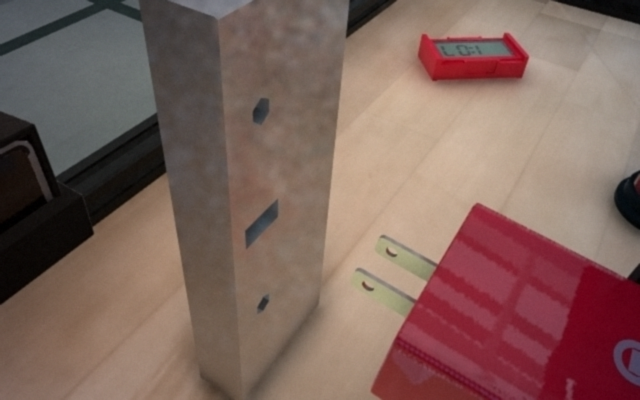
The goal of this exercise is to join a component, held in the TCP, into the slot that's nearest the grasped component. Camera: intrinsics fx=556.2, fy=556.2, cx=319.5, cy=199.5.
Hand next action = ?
Tilt the component's tail end 4.0° toward the top of the picture and 4.7° toward the viewer, pivoting on its leading end. Shift the component 3 mm toward the bottom of the picture and 1 mm away from the viewer. Then push it straight in.
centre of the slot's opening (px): (262, 223)
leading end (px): (365, 258)
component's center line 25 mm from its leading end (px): (459, 311)
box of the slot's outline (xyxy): [245, 197, 278, 249]
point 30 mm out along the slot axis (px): (363, 272)
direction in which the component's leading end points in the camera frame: [-0.84, -0.47, 0.27]
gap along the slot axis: 29 mm
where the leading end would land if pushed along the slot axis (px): (266, 210)
